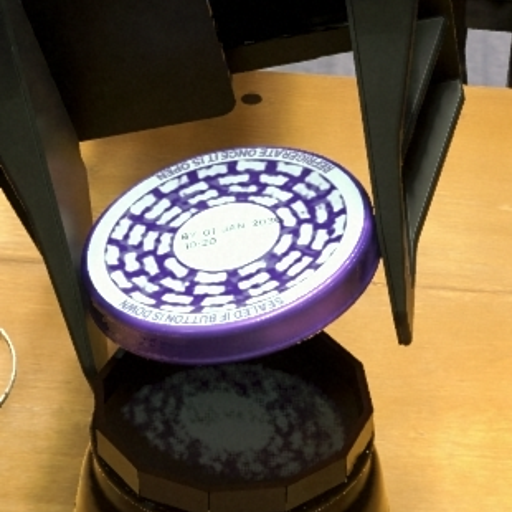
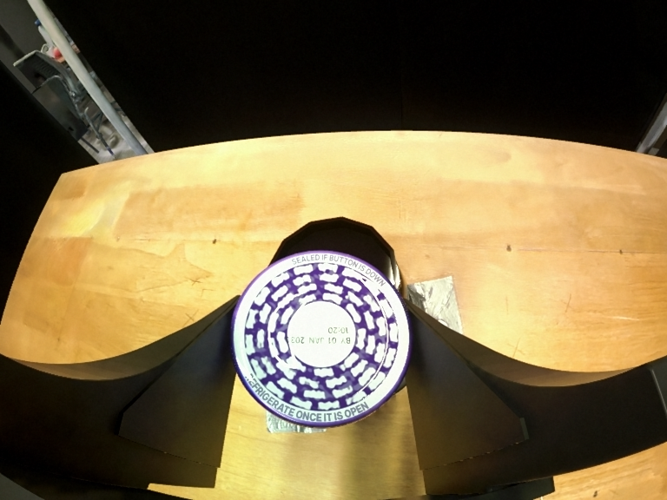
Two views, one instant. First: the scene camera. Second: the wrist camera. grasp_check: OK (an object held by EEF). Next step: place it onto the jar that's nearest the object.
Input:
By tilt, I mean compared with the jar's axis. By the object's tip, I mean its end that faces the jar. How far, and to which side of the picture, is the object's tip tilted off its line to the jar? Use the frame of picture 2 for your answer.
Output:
13° to the left
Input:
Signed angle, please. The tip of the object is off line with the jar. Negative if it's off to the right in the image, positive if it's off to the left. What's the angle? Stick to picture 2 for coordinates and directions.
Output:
13°
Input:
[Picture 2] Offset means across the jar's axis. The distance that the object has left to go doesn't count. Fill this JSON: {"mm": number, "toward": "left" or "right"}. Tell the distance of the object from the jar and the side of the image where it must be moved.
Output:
{"mm": 0.9, "toward": "right"}
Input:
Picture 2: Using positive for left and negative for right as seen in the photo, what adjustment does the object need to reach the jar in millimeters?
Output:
-0.9 mm
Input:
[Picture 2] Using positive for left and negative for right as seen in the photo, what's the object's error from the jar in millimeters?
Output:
+0.9 mm
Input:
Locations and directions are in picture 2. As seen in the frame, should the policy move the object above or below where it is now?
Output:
Above
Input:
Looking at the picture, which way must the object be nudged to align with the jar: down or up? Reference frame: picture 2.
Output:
Up
